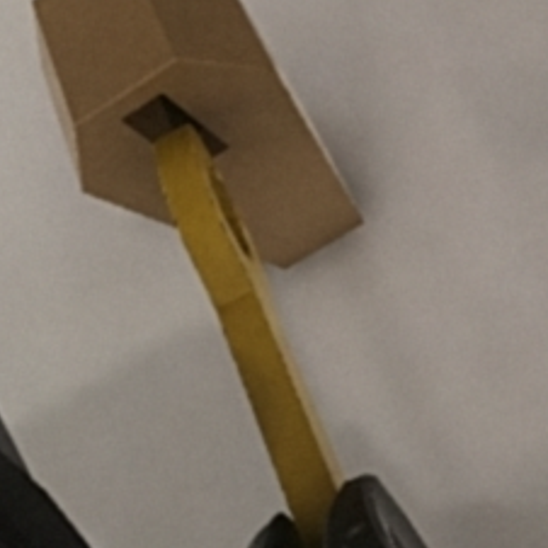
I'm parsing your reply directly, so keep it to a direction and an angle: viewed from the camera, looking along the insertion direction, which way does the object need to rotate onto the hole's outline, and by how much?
counterclockwise 8.6°
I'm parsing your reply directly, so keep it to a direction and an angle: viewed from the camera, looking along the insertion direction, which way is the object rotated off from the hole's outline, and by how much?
clockwise 8.6°
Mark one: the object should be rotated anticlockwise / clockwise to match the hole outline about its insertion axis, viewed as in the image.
anticlockwise
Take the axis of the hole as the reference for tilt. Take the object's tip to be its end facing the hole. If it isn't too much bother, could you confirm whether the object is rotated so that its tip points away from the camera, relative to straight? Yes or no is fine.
Yes
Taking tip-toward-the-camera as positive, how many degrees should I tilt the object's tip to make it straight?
2.5 degrees
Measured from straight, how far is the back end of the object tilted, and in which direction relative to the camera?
2.5°, toward the camera
